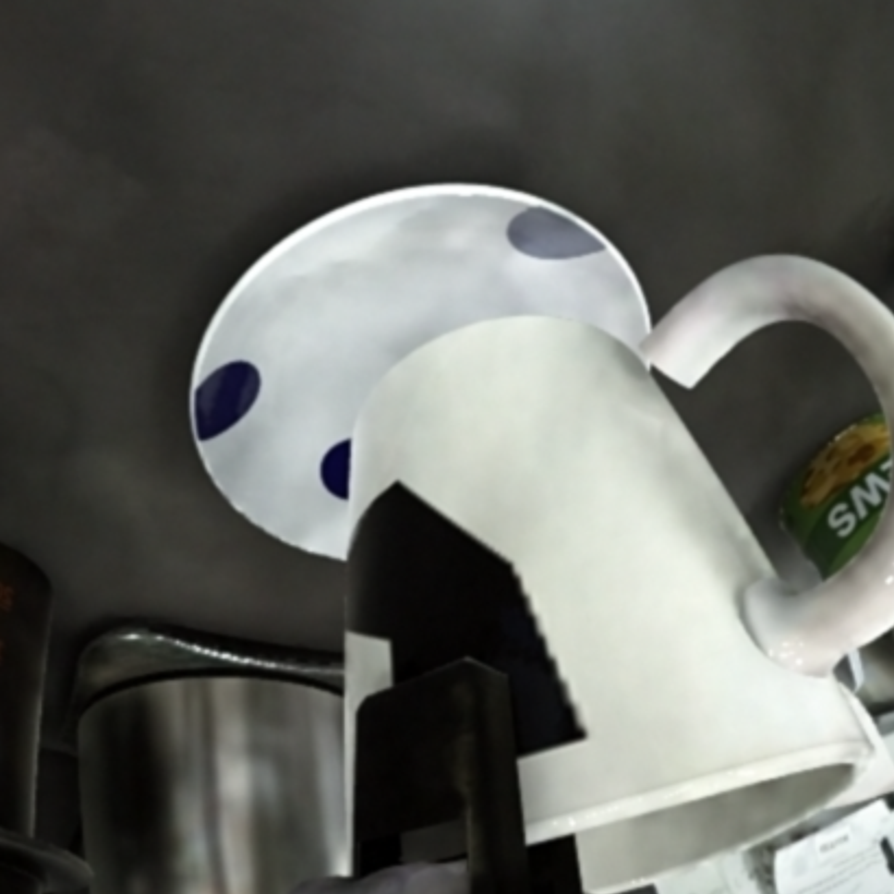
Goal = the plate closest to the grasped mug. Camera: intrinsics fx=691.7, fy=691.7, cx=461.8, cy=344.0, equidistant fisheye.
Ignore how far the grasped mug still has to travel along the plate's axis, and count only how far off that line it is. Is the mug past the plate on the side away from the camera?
No
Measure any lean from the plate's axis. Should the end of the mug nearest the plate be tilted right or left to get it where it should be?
left
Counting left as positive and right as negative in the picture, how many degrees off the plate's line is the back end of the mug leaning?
6°
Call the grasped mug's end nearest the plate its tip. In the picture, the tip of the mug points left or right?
right
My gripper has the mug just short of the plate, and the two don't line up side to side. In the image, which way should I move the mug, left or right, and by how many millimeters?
Left, 16 mm
